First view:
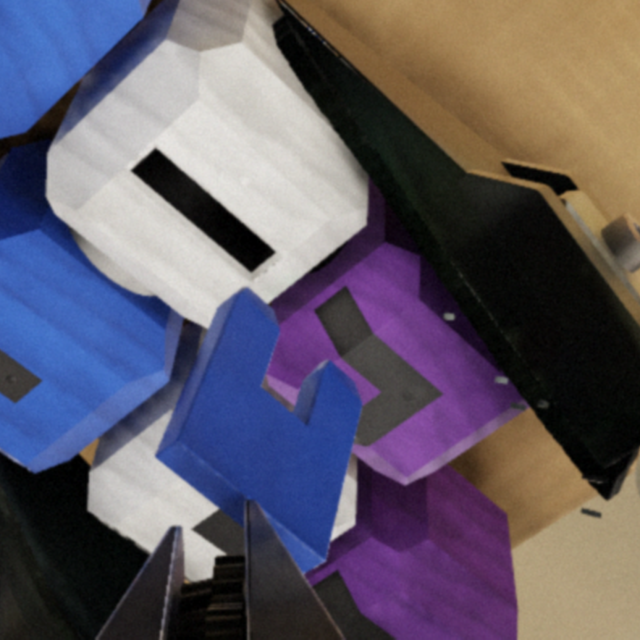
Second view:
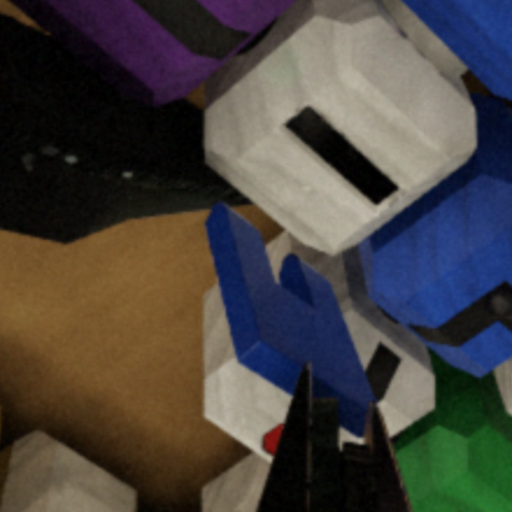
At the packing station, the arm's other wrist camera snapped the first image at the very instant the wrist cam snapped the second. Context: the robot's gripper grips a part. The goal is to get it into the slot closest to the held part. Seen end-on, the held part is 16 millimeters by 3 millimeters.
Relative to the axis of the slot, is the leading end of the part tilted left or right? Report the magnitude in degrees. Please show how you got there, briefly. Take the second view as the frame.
Leading end at (263, 238)
20 mm back along its center line: (307, 374)
If it were straight, that would be at (275, 381)
The difference has a component of 31.9 px right
At about 11.44 px/mm, that's 31.9 / 11.44 = 2.8 mm
Its tail end leans asin(2.8 / 20) = 8° that way, so its leading end points left
=> 8° left
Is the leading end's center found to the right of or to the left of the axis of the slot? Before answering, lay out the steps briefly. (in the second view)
Leading end at (263, 238), slot at (343, 159)
Gap along the axis ≈ 17.7 mm
Pushed straight in, it lands at (255, 145)
Its miss has a component of 84.6 px left
Scale that way ≈ 8.36 px/mm
Offset = 84.6 / 8.36 = 10.1 mm
=> left
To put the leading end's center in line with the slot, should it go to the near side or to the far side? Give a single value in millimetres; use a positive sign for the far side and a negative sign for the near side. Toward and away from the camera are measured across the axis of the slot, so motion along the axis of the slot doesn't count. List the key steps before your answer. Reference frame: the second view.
The second view: leading end at (263, 238), slot at (343, 159)
The first view: leading end at (297, 337), slot at (204, 214)
Let g be the gap along the axis, d the offset away from the second view's camera, and s the offset to the right in the second view
s ≈ -10.1 mm
In the second view it looks 6.3 mm out along the axis: 0.57 g + 0.82 d + 0.06 s = 6.3
In the first view it looks 8.9 mm out along the axis: 0.52 g - 0.78 d + 0.34 s = 8.9
Solving: g = 17.8 mm, d = -3.9 mm
=> +3.9
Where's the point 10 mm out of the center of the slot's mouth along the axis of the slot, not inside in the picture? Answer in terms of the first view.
(191, 267)
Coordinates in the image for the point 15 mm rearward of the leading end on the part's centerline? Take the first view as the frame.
(262, 447)
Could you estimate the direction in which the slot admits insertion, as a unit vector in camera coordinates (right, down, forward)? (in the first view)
[0.00, -0.56, 0.83]
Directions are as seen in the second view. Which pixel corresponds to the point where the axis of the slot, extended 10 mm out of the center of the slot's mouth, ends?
(354, 209)
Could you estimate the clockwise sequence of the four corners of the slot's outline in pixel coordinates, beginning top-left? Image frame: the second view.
(284, 127), (308, 107), (400, 189), (376, 208)
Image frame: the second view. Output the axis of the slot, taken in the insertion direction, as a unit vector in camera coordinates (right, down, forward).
[-0.05, -0.50, 0.87]
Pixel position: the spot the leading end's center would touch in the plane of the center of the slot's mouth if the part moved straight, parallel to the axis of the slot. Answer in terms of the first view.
(307, 235)
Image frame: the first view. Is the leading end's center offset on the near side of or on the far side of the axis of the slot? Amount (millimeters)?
0.4 mm to the far side
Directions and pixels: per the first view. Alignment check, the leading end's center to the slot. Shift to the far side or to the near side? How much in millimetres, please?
0.4 mm to the near side
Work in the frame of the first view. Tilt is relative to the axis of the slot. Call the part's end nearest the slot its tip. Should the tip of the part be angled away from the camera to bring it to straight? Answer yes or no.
yes
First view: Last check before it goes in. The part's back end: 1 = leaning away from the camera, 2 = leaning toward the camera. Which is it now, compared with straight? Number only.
1
